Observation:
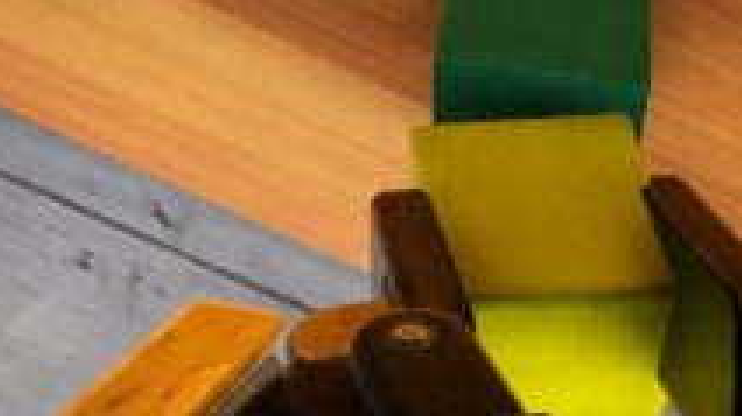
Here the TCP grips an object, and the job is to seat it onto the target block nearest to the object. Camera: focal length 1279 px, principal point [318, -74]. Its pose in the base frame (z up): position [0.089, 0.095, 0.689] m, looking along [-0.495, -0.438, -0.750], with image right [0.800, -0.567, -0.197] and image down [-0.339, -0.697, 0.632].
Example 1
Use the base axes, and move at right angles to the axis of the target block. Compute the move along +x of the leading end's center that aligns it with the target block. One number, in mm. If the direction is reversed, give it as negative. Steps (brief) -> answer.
Move right ≈ 2.2 mm, along [0.84, -0.55, 0.00]
Move farther from the camera ≈ -3.6 mm, along [-0.55, -0.84, 0.00]
x: 2.2 × 0.84 + -3.6 × -0.55 = 3.8 mm
So: +3.8

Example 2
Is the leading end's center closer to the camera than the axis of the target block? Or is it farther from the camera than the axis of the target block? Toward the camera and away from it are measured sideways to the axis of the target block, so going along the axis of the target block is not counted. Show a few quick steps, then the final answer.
Leading end at [513, 193], target block at [533, 144]
Gap along the axis ≈ 6.2 mm
Pushed straight on, it lands at [516, 159]
Its miss has a component of 16.7 px farther from the camera
Scale that way ≈ 4.62 px/mm
Offset = 16.7 / 4.62 = 3.6 mm
So: Farther

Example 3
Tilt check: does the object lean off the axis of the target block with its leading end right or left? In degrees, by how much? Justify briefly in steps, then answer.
Leading end at [513, 193]
20 mm back along its center line: [540, 310]
If it were straight, that would be at [500, 315]
The difference has a component of 39.9 px right
At about 7.97 px/mm, that's 39.9 / 7.97 = 5.0 mm
Its back end leans asin(5.0 / 20) = 14° that way, so its leading end points left
So: Left, 14°

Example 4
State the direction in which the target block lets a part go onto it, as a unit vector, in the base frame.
[0.00, 0.00, -1.00]

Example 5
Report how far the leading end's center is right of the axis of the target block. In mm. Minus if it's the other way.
-2.2

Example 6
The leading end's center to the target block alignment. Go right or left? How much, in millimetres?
Right, 2.2 mm

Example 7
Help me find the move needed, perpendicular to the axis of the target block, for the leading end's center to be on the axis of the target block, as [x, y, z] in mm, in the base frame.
[3.8, 1.8, 0.0]

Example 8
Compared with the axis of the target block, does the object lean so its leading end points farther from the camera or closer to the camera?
Farther

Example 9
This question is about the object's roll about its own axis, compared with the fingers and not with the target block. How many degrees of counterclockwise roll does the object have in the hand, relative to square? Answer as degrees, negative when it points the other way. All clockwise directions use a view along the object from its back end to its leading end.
+2

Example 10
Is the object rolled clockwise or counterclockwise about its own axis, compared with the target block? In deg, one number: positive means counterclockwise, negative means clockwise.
0

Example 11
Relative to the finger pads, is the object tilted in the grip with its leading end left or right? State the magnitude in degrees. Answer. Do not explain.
Right, 1°

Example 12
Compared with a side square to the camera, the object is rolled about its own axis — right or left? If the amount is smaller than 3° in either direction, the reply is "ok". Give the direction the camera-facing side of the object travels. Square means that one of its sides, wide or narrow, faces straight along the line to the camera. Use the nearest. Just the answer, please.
Right

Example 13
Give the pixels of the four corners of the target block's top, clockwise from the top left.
[431, 60], [653, 85], [628, 223], [428, 196]

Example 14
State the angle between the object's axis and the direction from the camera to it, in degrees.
49°
